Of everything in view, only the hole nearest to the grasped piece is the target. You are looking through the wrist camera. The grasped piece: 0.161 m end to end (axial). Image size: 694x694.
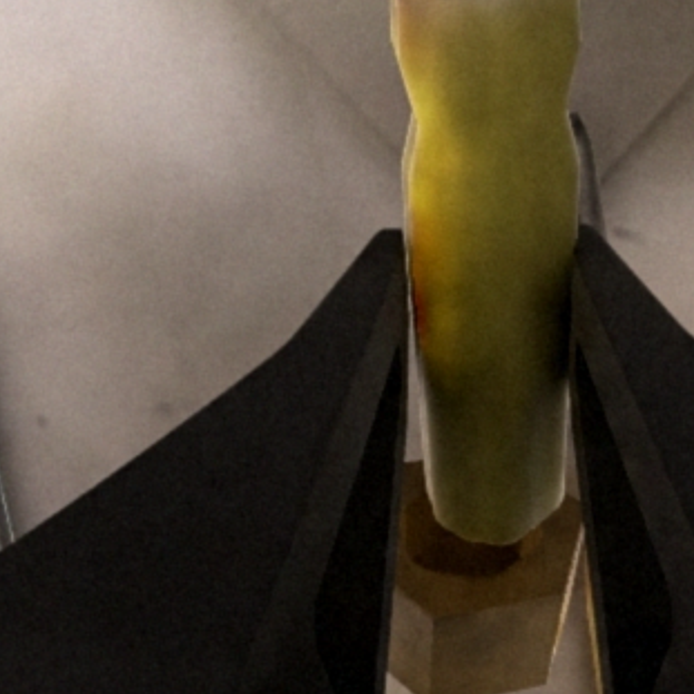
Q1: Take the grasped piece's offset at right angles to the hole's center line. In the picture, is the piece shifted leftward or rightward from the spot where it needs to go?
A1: It's shifted rightward.
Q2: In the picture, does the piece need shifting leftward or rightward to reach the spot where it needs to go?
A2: It needs shifting leftward.
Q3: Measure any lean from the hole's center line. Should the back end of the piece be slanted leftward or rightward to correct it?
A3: It should be slanted rightward.
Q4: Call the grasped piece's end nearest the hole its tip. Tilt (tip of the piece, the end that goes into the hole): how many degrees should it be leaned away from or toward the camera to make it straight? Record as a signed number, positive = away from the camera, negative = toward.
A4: -3°
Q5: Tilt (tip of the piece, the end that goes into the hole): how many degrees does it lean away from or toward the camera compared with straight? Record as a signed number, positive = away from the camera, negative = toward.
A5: 3°
